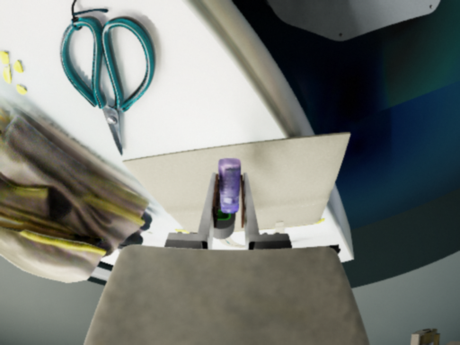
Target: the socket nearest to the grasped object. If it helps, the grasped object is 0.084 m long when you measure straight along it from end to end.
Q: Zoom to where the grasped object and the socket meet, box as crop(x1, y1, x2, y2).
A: crop(170, 150, 270, 250)
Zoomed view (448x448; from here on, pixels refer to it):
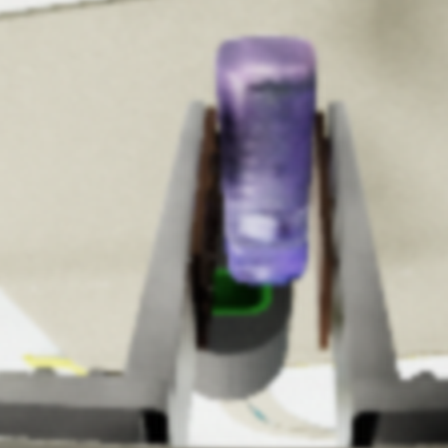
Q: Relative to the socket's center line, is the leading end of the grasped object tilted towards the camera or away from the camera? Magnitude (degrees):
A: 4 degrees towards
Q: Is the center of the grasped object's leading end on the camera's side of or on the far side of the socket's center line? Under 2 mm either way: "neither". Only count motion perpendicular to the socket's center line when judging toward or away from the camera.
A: camera's side
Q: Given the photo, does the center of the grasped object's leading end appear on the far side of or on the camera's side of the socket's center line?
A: camera's side
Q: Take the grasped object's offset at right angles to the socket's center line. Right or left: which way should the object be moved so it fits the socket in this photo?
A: left
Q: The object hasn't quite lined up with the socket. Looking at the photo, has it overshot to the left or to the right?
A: It has overshot to the right.
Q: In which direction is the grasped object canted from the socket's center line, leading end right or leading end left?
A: right
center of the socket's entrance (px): [225, 291]
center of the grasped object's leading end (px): [267, 269]
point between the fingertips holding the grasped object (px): [266, 152]
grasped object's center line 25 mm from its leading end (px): [267, 217]
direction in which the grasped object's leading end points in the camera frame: [0.01, 0.65, 0.76]
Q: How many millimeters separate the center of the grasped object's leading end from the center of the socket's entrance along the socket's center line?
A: Hard to tell at this size: probably 11 to 41 mm. A closer look would settle it.
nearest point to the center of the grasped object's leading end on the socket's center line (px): [224, 250]
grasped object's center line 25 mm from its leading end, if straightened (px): [270, 223]
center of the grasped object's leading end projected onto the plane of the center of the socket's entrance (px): [265, 308]
